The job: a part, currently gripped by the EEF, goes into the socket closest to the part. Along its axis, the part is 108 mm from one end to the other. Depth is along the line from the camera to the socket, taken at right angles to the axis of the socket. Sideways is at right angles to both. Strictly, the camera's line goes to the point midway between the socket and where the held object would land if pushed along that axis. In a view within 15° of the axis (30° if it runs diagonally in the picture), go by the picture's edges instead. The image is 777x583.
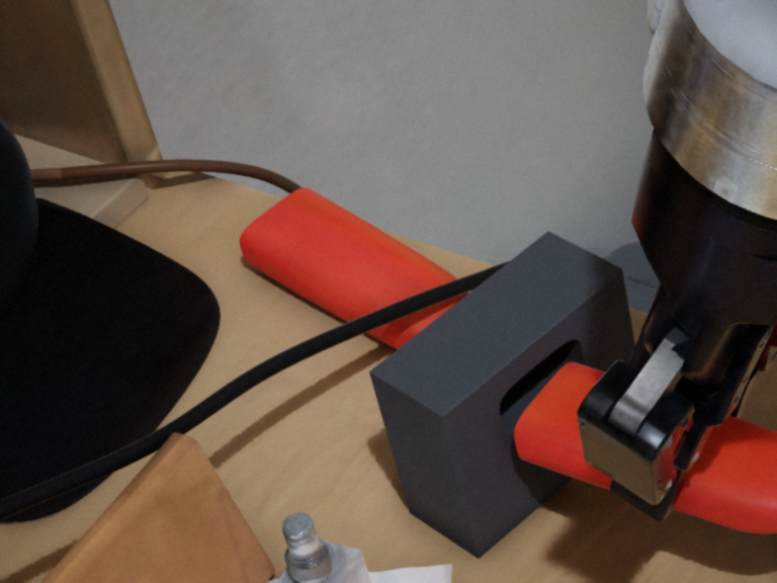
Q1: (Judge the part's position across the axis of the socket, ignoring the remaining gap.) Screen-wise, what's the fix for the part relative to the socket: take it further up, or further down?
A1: Take it further up on the screen.

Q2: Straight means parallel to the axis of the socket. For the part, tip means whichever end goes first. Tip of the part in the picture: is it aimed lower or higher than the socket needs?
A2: lower

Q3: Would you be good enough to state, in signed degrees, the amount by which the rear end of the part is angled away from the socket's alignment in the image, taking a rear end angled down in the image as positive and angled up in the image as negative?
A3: -10°

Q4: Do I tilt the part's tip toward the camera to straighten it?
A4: No.

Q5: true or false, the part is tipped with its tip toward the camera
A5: true

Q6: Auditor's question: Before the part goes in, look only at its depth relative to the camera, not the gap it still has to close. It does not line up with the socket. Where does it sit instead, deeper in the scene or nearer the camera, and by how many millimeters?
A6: Deeper in the scene, 2.7 mm
